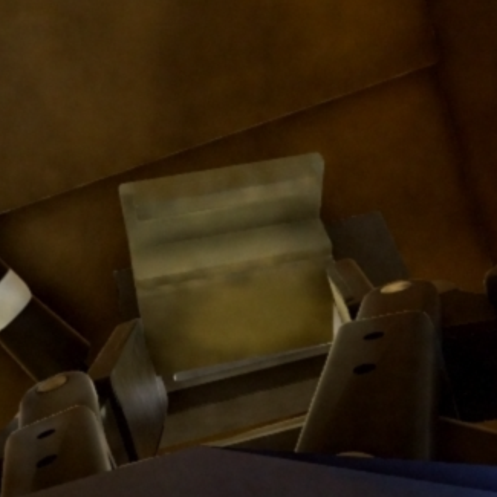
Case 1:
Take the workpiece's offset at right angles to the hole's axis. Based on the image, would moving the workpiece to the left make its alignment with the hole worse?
Yes
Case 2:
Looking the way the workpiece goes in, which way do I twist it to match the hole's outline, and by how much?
Counterclockwise, 2°
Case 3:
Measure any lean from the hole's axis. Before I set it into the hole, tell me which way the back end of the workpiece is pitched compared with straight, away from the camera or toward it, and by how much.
Away from the camera by 13°
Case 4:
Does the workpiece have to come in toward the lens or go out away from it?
out
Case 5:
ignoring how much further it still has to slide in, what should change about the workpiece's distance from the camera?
make it farther
